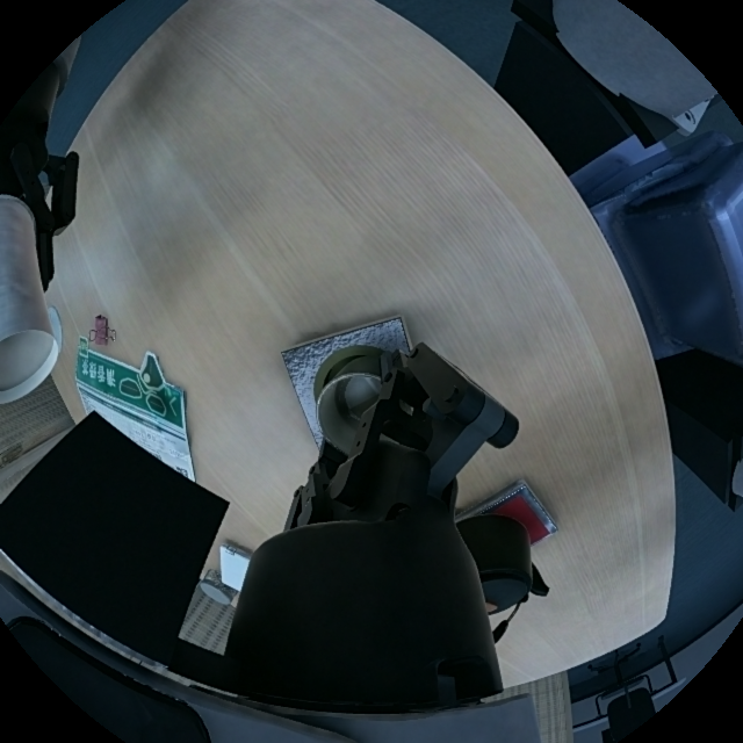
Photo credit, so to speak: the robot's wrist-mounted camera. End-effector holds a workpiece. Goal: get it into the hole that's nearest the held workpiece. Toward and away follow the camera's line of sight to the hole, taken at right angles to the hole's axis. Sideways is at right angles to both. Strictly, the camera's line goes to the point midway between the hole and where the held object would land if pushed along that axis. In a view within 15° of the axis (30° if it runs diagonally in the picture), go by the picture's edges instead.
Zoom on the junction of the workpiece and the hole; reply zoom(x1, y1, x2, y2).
zoom(310, 290, 500, 480)
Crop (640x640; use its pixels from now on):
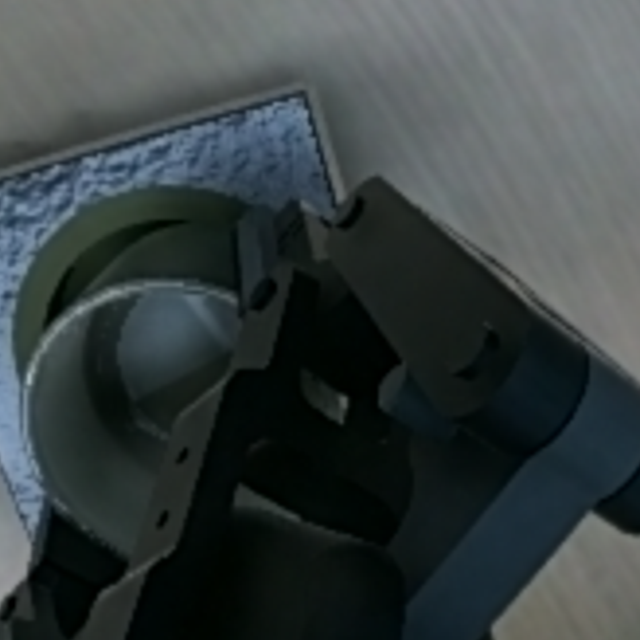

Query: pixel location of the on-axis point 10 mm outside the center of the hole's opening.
(167, 376)

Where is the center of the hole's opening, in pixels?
(177, 357)

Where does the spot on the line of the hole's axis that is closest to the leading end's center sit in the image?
(175, 361)

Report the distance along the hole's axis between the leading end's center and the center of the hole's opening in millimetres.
2.0 mm

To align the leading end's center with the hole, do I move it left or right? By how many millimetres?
6.7 mm left

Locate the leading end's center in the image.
(216, 352)

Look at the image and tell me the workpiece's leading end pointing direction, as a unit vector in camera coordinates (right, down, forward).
[0.18, -0.30, 0.93]

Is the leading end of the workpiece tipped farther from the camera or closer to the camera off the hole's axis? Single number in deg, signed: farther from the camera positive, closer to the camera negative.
-1

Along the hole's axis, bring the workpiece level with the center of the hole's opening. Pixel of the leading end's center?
(217, 348)

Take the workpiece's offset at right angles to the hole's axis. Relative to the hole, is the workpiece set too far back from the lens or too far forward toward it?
Too far forward toward the lens, 5.8 mm.

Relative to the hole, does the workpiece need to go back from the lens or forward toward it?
Back from the lens, 5.8 mm.

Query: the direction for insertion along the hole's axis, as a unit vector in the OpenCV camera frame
[0.17, -0.29, 0.94]
